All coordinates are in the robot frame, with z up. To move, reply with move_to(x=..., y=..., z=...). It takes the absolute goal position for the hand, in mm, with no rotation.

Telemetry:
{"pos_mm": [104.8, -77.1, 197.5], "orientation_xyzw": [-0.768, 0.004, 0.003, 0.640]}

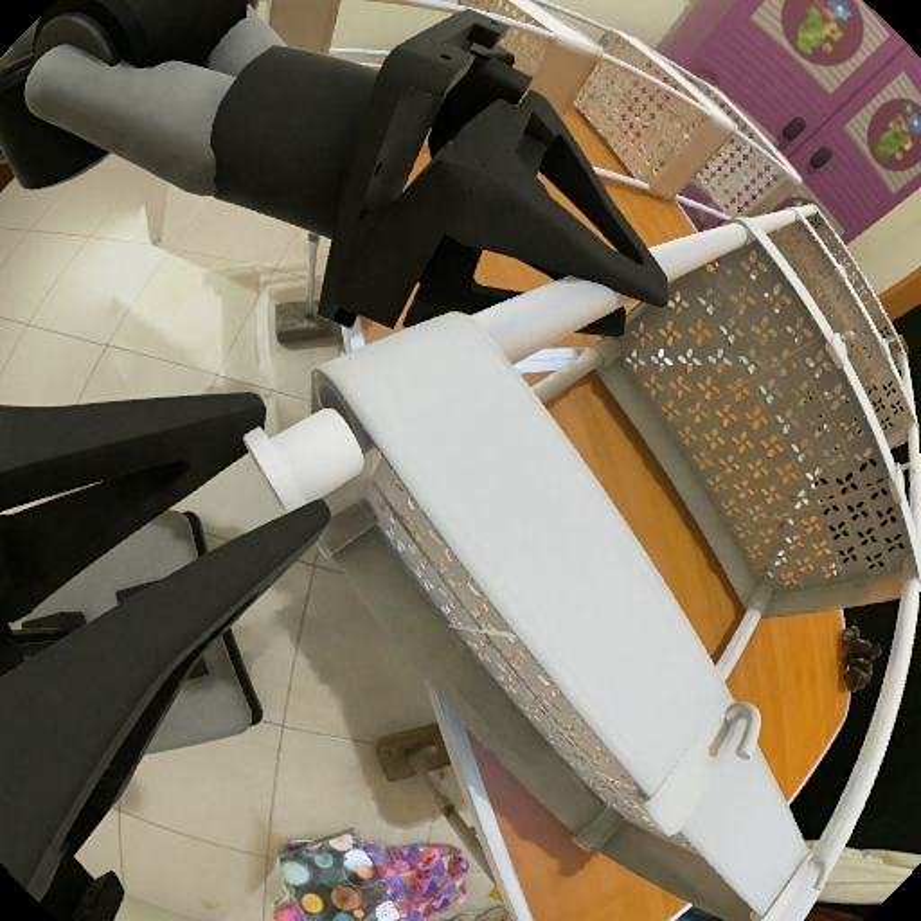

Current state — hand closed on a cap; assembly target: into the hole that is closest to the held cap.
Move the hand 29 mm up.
move_to(x=104.8, y=-77.1, z=226.5)
